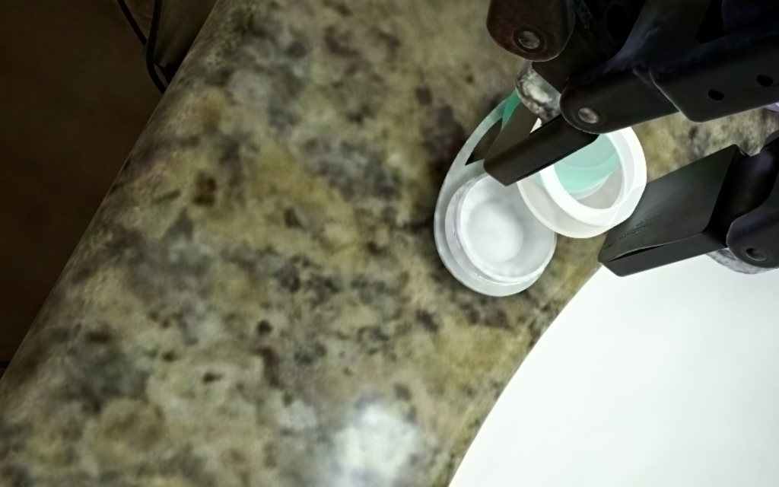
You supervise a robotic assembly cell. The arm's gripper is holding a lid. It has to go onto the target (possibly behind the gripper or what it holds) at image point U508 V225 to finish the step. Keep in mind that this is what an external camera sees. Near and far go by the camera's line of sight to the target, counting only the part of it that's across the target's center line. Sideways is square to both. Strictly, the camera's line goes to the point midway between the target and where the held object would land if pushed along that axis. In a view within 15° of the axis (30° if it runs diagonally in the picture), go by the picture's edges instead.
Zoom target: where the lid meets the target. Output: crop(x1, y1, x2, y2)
crop(360, 90, 660, 390)
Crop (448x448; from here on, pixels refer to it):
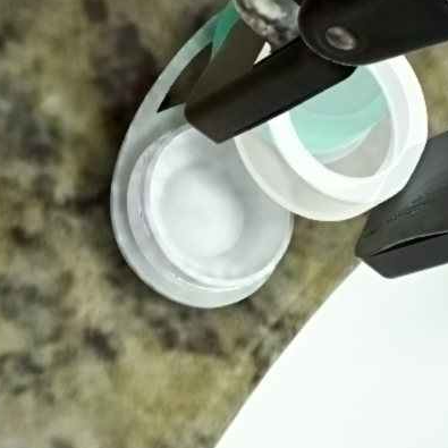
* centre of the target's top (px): (221, 202)
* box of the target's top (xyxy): [144, 119, 295, 287]
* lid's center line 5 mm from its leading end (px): (334, 114)
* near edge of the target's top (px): (152, 233)
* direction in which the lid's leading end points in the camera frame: [-0.40, 0.20, 0.90]
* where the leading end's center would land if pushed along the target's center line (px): (290, 134)
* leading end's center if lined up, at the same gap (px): (245, 191)

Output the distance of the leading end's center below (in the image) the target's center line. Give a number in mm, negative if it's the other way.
-5.2

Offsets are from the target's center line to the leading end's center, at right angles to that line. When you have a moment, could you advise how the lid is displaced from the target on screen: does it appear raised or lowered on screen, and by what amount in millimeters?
Raised, 5.2 mm

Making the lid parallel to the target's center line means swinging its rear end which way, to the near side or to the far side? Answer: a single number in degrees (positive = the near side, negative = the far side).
+1

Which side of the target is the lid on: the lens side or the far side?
the far side

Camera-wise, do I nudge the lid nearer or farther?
nearer
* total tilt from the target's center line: 1°
